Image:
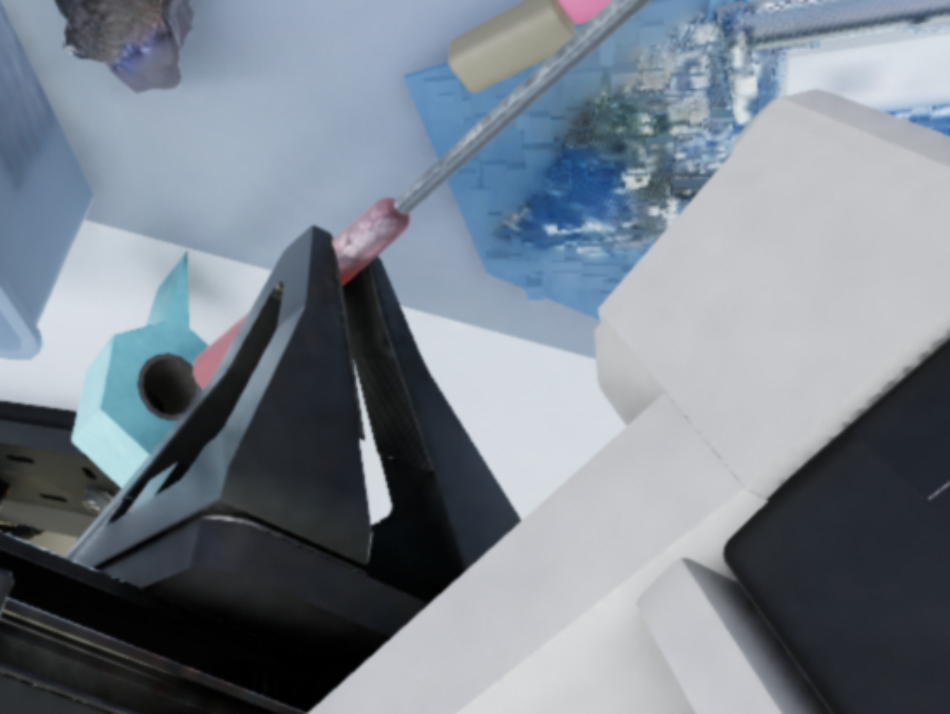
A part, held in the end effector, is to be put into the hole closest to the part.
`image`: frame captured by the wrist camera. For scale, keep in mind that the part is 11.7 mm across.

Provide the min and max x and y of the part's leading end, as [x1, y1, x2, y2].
[190, 356, 226, 394]

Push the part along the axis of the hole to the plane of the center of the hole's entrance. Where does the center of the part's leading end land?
[195, 387]

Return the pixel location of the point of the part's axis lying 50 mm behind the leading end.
[306, 288]

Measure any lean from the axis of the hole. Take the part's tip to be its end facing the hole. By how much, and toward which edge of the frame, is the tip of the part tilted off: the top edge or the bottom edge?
3° toward the bottom edge

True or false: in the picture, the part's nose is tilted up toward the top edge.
False

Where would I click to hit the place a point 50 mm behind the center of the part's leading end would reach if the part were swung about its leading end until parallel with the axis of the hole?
[297, 294]

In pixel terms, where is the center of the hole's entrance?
[170, 386]

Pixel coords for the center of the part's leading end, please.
[208, 375]

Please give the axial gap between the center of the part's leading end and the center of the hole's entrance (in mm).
9 mm

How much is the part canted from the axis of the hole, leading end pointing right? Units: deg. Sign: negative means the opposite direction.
-3

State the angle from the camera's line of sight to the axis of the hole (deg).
29°
